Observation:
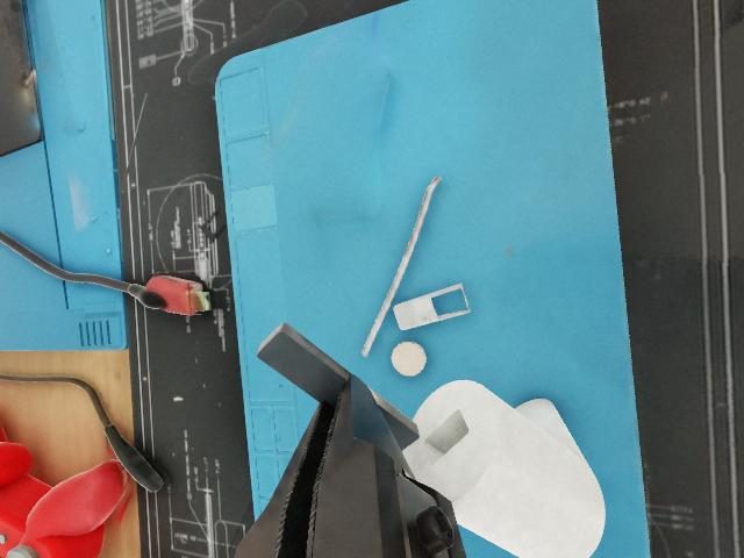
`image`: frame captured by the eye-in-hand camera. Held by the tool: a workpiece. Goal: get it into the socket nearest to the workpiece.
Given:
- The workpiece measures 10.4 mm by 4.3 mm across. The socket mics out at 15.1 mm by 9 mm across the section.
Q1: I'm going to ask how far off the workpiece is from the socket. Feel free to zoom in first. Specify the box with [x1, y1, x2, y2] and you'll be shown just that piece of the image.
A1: [260, 308, 510, 558]
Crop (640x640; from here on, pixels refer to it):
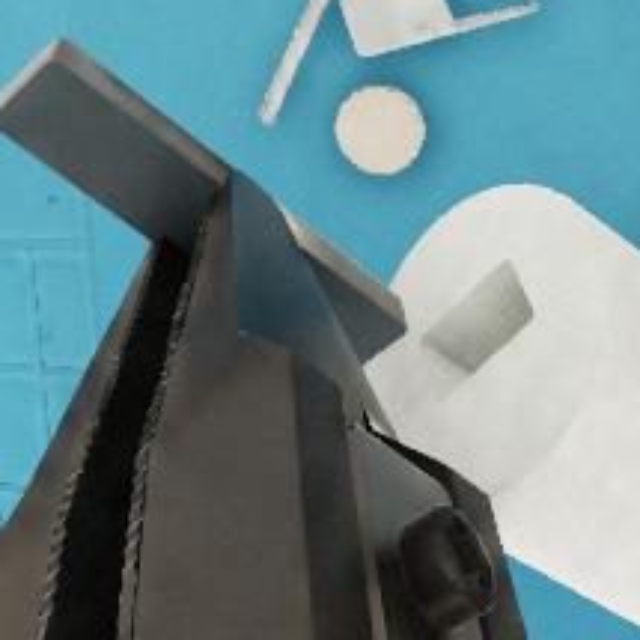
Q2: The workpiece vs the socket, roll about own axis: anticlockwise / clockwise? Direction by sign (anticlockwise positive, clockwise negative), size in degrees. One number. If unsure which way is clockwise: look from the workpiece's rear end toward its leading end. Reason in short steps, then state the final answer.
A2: Across its leading end, its midline runs from [340, 366] to [410, 316]
Matched to the socket, that would run from [340, 368] to [409, 313]
So it's rolled about 4° clockwise
Answer: -4
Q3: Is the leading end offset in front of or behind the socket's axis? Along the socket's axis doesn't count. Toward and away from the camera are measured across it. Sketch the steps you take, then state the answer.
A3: Leading end at [374, 341], socket at [473, 329]
Gap along the axis ≈ 7.4 mm
Pushed straight in, it lands at [422, 370]
Its miss has a component of 28.6 px away from the viewer
Scale that way ≈ 6.12 px/mm
Offset = 28.6 / 6.12 = 4.7 mm
Answer: behind
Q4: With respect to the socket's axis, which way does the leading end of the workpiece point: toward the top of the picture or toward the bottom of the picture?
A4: down
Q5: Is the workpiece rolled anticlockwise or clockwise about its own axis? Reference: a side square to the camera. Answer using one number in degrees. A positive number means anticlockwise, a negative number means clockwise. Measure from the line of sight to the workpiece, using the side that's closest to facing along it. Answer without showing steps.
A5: -34
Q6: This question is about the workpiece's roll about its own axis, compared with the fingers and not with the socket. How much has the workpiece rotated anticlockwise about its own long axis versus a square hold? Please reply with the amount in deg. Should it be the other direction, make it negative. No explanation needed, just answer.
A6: -1
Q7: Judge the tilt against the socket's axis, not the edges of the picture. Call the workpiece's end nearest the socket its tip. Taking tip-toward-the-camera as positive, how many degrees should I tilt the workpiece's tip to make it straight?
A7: 3 degrees
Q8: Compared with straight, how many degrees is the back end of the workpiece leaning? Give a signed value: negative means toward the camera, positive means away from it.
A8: -3°
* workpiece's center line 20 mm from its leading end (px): [246, 246]
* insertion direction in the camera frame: [0.76, 0.58, 0.30]
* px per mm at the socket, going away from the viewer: 6.3
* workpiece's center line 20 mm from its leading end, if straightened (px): [234, 255]
